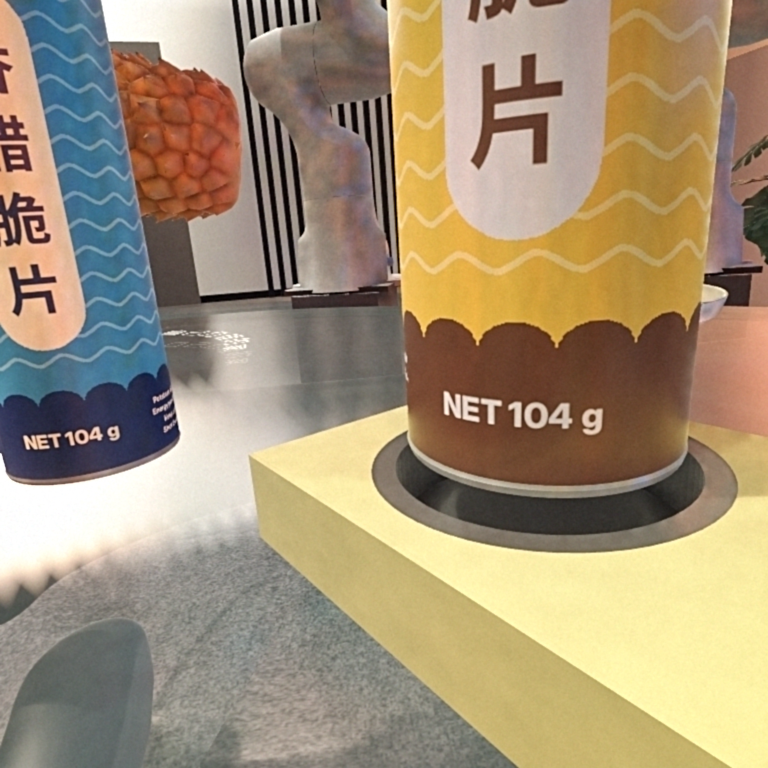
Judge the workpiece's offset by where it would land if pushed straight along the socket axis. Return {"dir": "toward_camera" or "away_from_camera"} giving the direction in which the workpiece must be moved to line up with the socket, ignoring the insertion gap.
{"dir": "toward_camera"}
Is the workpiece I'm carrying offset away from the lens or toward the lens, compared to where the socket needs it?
It's offset away from the lens.
